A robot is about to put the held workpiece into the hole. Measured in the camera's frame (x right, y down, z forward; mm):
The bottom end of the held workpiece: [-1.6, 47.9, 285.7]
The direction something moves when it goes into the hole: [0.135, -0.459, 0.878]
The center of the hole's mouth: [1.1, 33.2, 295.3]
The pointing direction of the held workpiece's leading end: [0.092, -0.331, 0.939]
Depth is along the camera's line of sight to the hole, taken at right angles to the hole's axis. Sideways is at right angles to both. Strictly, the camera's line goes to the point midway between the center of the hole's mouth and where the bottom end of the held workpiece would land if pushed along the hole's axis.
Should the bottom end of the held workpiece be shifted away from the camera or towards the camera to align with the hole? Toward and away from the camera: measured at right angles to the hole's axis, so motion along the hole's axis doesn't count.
Towards

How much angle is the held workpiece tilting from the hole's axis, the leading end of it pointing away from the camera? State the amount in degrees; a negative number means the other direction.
8

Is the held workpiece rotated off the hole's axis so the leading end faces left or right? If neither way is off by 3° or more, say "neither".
neither
